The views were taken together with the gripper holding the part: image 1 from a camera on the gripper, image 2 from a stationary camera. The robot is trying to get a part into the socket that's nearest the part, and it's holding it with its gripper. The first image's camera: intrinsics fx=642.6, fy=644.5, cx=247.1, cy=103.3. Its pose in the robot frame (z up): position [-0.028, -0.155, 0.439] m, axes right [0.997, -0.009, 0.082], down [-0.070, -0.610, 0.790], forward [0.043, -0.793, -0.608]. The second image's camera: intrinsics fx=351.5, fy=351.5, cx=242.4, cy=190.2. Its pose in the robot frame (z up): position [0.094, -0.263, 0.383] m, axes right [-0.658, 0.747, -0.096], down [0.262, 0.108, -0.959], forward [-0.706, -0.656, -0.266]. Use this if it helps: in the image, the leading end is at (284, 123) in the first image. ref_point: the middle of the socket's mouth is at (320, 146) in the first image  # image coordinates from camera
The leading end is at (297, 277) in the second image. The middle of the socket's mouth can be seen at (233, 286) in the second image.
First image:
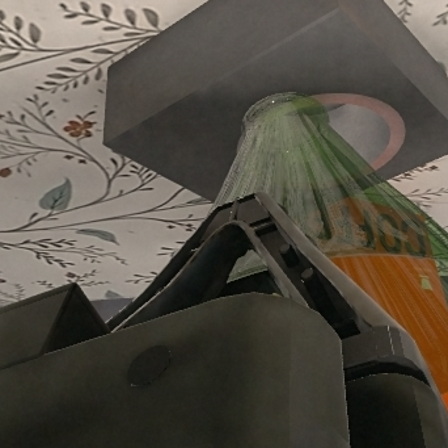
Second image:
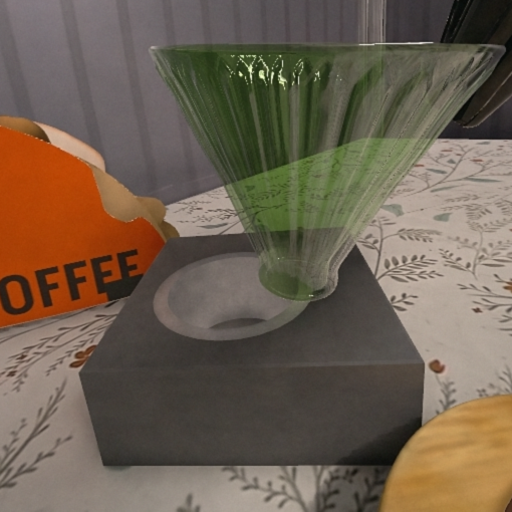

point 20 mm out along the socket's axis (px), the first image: (329, 193)
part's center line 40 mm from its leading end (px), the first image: (302, 221)
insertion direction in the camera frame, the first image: [-0.08, -0.79, 0.61]
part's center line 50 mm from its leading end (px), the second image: (305, 150)
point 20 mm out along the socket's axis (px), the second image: (227, 240)
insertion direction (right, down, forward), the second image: [0.10, 0.96, 0.27]
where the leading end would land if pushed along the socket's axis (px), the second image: (297, 285)
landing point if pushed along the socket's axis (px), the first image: (283, 115)
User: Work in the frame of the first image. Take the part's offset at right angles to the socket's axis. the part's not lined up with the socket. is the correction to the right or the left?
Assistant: to the right
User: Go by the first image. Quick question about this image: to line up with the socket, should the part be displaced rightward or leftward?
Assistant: It should be displaced rightward.
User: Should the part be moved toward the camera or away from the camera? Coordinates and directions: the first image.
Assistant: away from the camera
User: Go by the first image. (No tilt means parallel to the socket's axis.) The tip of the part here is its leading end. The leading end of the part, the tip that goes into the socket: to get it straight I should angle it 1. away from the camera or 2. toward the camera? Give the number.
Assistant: 2
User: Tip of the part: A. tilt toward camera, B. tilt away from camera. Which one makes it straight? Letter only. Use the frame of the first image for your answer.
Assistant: A
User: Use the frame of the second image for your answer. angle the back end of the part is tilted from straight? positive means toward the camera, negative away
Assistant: +5°
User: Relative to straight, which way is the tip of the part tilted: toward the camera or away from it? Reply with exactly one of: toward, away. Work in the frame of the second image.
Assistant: away
